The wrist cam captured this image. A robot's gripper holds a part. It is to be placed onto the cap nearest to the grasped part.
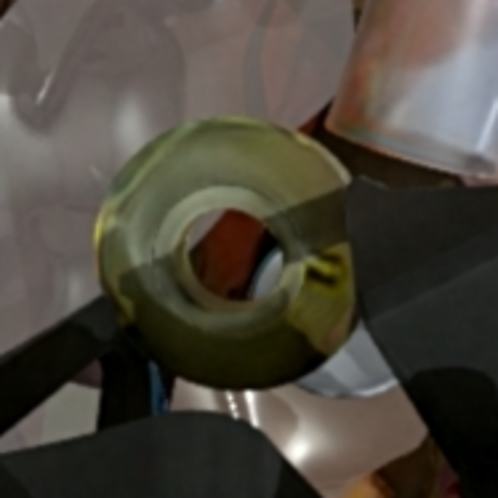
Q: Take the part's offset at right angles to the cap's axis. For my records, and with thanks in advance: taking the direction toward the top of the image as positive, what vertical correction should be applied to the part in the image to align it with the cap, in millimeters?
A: -17.4 mm

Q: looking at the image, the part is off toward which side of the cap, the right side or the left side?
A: the left side

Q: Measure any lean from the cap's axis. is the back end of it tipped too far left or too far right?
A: right

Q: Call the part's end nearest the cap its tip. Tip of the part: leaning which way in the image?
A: Left

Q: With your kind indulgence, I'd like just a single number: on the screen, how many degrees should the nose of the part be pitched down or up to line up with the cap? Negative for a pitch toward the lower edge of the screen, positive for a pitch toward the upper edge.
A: +4°

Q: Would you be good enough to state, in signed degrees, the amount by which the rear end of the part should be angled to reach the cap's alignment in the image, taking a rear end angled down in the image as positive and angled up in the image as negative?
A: +4°
